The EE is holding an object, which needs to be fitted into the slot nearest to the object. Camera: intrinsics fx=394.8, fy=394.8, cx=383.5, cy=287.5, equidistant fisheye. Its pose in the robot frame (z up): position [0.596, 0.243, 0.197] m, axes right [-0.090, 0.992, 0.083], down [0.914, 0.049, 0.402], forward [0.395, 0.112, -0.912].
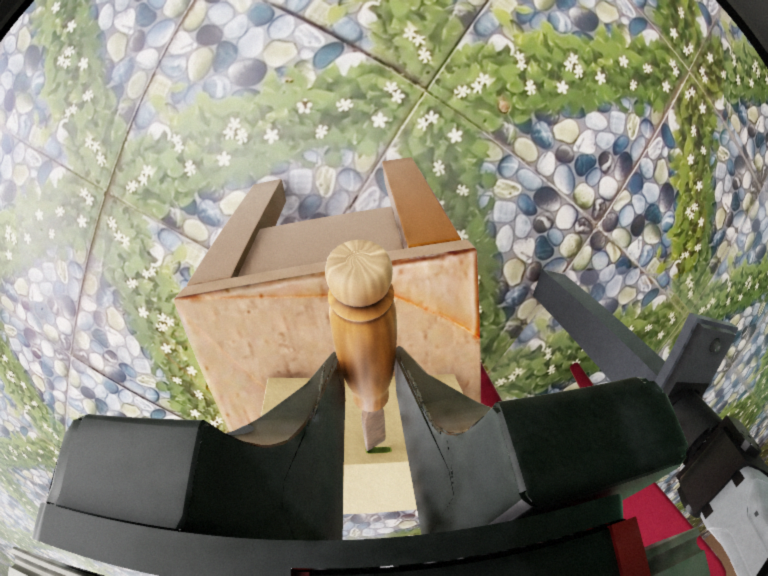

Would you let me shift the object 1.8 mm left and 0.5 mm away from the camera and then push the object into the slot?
Not yet. That move goes the wrong way. Tilt the object's back end 3 degrees right and 26 degrees away from the camera, pivoting on its leading end. Roll it 27 degrees clockwise, as seen from its back end. Shift the object 1.8 mm right and 0.5 mm away from the camera. Then slide it straight in.
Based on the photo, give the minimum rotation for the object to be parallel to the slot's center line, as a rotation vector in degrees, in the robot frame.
[1, -25, -6]
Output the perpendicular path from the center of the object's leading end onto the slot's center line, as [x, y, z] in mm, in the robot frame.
[-0.1, 1.8, -0.3]
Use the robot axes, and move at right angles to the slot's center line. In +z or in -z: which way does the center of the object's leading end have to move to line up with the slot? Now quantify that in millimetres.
-z, 0.3 mm
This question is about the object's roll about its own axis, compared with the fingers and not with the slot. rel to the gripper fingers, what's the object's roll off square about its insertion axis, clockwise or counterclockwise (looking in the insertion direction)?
counterclockwise
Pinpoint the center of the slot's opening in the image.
(378, 450)
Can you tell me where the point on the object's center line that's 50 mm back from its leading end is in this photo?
(373, 414)
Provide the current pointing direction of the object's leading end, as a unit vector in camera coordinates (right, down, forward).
[0.01, 0.65, 0.76]
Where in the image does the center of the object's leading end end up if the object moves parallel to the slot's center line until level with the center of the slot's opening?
(375, 450)
